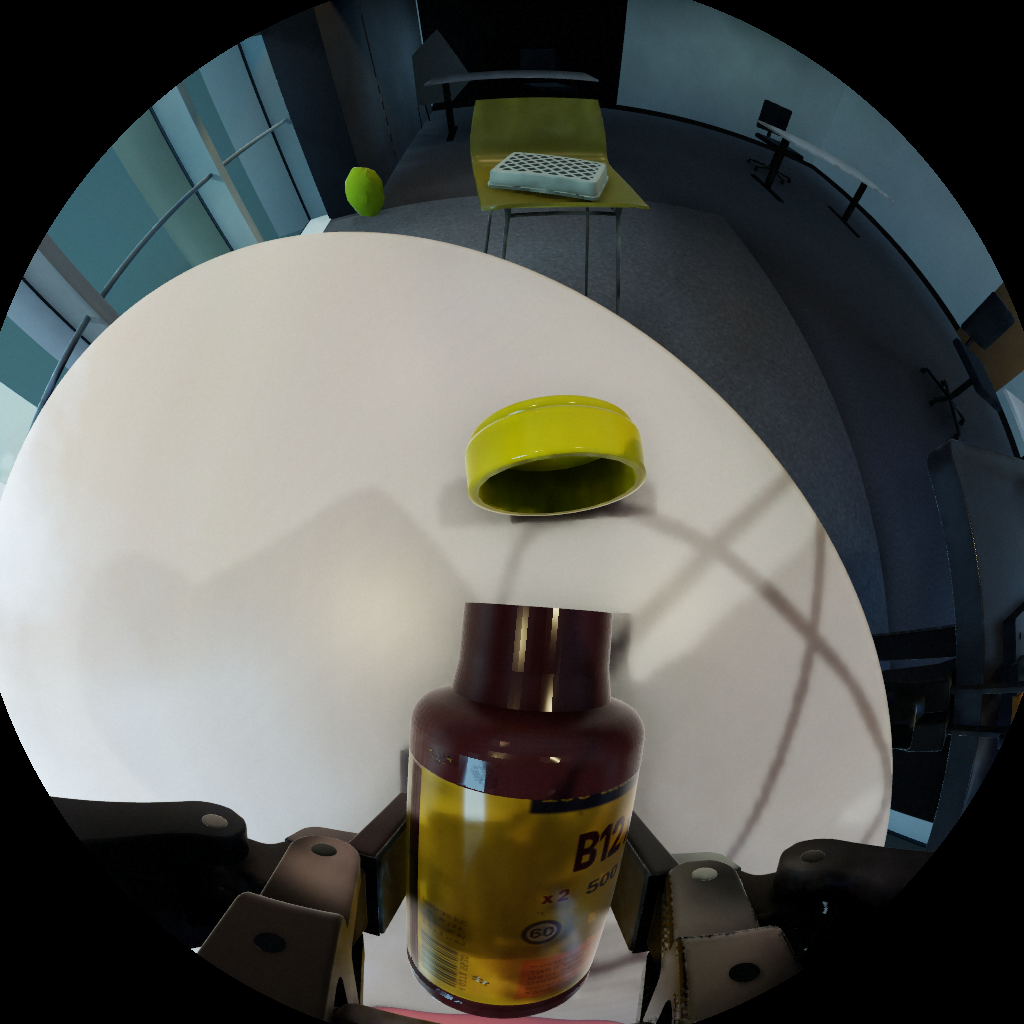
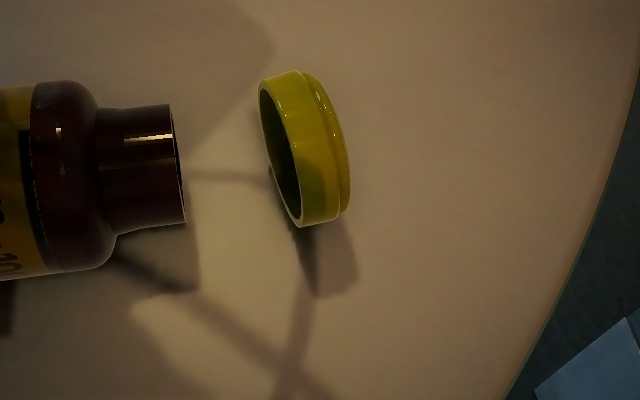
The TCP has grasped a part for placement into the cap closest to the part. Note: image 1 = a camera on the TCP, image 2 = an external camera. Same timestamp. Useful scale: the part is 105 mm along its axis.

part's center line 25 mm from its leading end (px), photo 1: [528, 724]
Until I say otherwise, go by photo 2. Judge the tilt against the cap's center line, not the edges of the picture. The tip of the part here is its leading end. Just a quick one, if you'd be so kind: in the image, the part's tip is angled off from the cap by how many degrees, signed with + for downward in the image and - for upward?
+8°
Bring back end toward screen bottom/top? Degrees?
Toward screen bottom, 8°
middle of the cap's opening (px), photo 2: [279, 154]
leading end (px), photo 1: [538, 610]
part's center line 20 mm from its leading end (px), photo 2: [99, 172]
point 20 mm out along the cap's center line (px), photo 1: [567, 580]
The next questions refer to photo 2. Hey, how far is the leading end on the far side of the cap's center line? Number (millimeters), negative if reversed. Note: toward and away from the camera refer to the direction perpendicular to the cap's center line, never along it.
5
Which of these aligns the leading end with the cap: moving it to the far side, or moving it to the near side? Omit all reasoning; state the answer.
near side
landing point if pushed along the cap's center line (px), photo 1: [528, 495]
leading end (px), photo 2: [177, 163]
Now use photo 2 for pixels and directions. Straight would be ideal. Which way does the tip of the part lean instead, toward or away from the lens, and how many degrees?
Toward the lens, 4°
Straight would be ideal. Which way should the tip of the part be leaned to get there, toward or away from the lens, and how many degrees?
Away from the lens, 4°
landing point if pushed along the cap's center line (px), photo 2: [271, 138]
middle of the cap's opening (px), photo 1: [558, 490]
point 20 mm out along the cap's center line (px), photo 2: [205, 174]
